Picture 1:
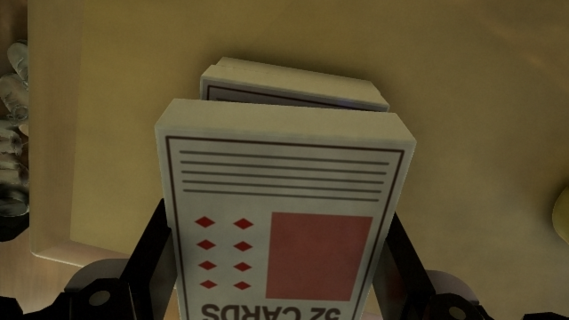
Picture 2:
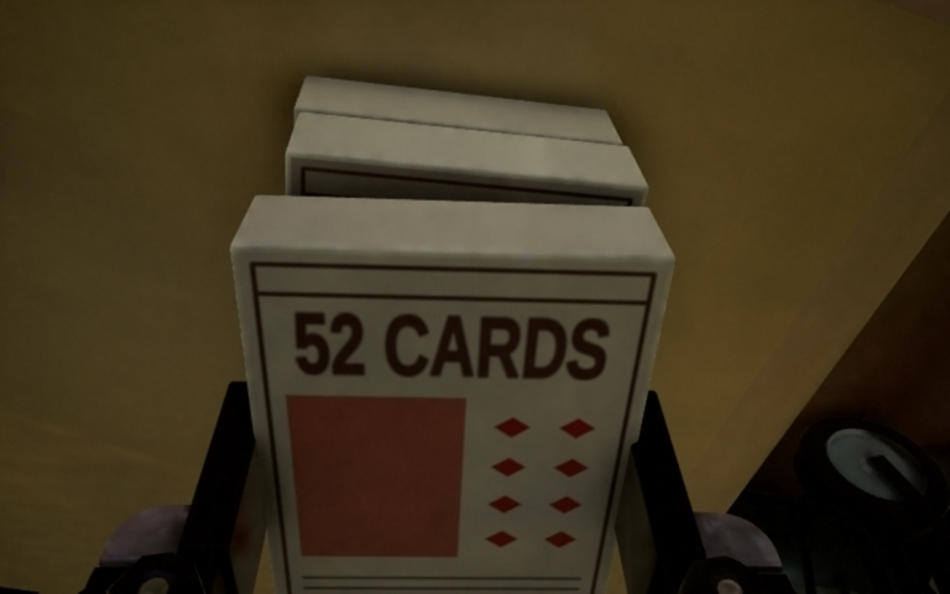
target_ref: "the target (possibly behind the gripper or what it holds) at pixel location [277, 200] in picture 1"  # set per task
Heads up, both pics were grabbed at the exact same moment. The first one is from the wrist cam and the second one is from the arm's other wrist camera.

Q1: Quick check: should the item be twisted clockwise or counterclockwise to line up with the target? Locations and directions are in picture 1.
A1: clockwise

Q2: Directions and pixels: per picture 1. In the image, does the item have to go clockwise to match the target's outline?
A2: Yes.

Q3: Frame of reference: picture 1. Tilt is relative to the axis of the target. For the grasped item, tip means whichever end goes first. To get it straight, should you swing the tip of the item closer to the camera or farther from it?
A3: farther
